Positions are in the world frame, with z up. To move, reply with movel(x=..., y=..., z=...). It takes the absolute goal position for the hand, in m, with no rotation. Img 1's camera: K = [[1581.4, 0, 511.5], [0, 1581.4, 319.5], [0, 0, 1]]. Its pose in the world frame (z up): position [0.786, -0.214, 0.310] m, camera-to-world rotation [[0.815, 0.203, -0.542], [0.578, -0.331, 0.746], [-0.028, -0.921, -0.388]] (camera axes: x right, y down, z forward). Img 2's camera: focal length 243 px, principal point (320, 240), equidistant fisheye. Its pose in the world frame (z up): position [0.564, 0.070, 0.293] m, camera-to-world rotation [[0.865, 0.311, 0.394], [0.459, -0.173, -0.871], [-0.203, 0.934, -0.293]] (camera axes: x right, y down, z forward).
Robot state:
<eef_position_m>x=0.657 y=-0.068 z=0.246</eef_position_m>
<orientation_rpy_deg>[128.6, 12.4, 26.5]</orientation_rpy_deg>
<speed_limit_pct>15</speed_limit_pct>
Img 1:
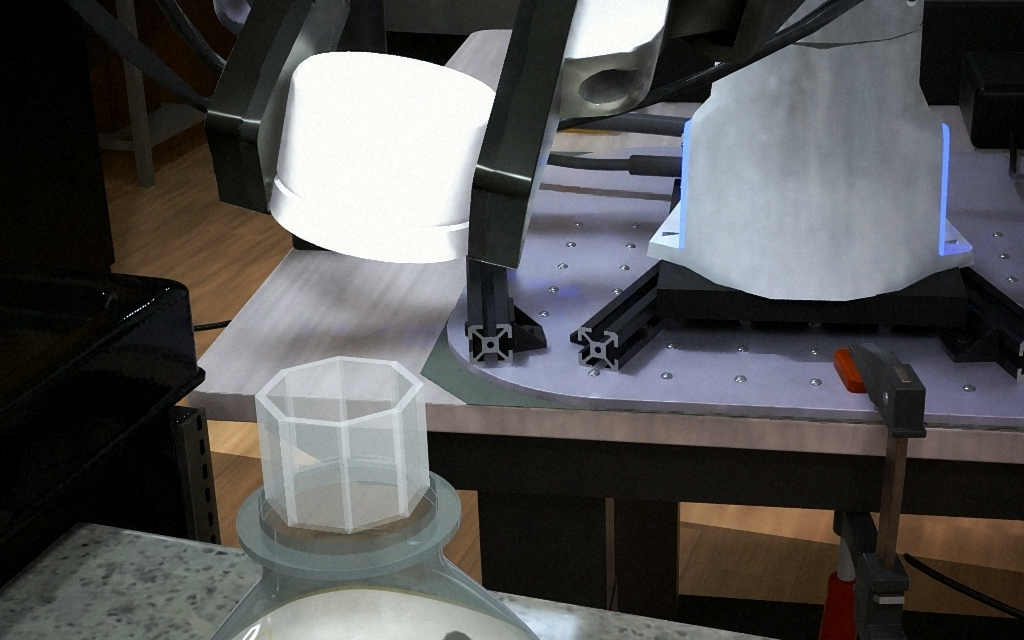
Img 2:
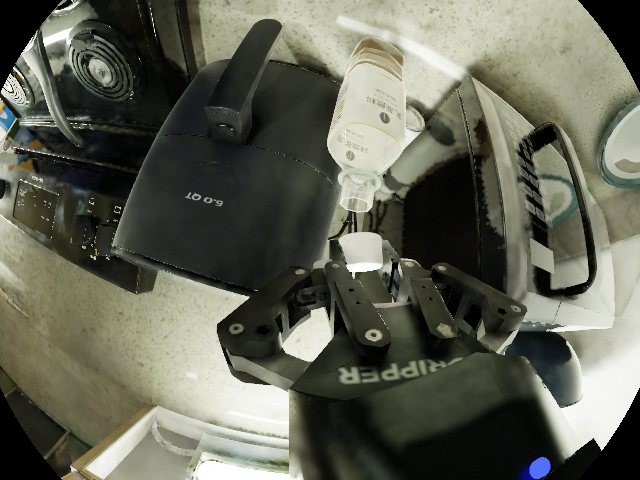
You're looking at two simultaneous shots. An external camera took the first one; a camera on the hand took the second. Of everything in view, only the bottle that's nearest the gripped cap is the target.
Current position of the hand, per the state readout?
x=0.657 y=-0.068 z=0.246
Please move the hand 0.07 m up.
movel(x=0.657, y=-0.068, z=0.316)
